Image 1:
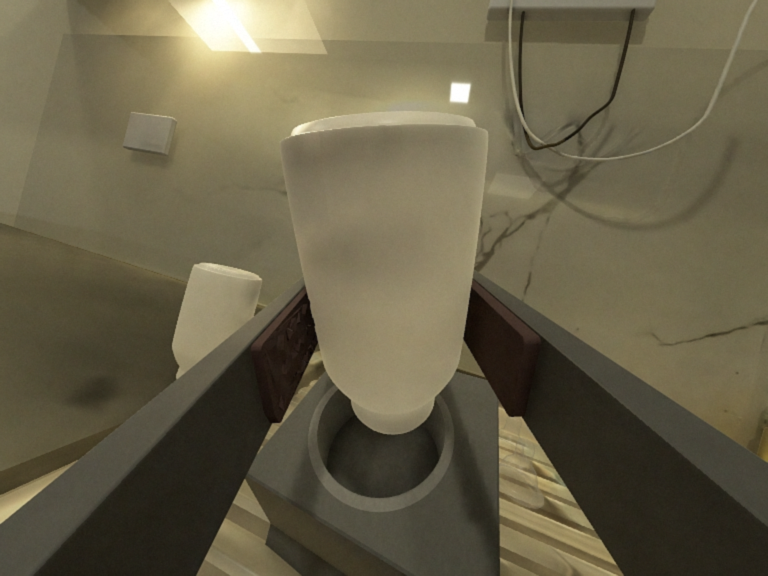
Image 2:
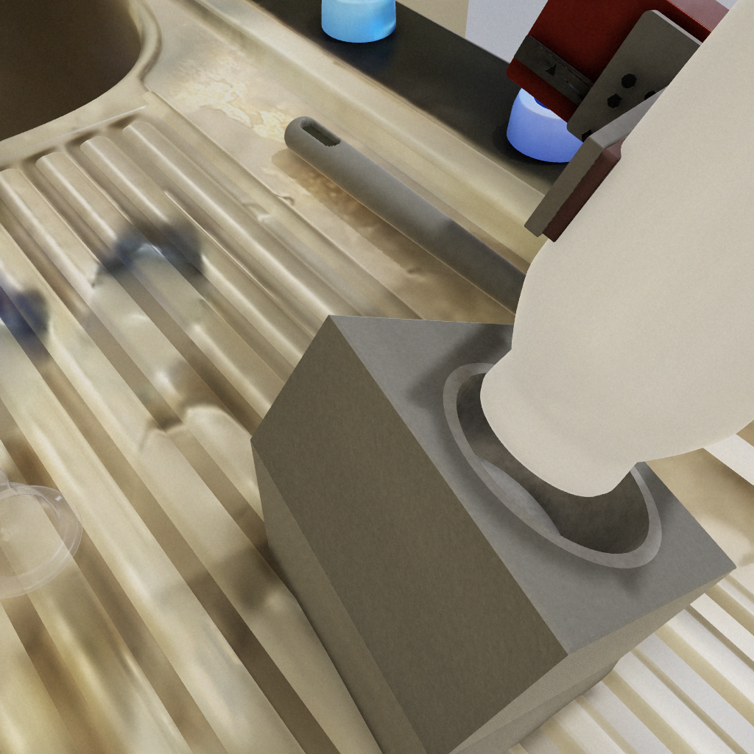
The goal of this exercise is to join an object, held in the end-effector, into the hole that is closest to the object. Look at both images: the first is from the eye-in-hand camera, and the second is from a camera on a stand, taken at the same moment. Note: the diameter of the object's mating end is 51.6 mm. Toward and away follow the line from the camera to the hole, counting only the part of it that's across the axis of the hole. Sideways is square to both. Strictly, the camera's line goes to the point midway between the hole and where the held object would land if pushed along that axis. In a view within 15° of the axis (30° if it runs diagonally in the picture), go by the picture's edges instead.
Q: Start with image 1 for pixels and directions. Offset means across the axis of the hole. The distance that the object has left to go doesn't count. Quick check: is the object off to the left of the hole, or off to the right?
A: It's off to the right.

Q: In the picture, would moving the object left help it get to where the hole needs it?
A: Yes

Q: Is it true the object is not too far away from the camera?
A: No
